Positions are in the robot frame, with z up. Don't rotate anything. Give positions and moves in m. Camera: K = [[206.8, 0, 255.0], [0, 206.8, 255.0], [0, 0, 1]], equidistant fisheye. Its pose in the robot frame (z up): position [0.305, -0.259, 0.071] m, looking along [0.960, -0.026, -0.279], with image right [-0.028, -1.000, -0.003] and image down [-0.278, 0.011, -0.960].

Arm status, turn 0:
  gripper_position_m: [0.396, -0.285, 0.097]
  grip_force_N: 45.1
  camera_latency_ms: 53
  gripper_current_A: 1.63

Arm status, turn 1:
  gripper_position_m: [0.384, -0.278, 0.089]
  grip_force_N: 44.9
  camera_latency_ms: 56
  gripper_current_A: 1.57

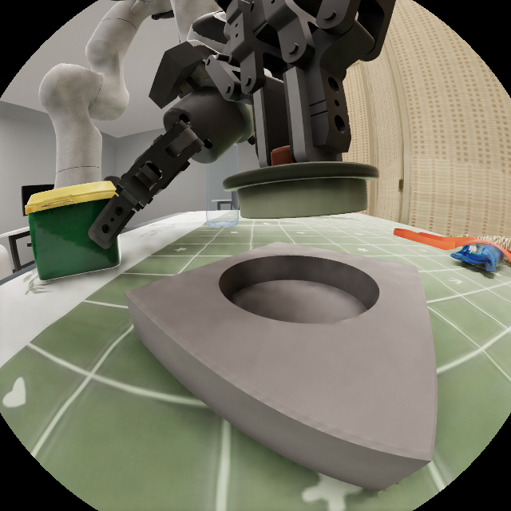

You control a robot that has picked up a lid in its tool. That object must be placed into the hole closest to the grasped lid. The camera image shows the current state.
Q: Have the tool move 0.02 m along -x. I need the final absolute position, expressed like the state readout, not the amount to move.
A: [0.364, -0.278, 0.089]

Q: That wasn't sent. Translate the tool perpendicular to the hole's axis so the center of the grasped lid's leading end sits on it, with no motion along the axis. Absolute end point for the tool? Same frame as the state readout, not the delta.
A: [0.379, -0.276, 0.089]
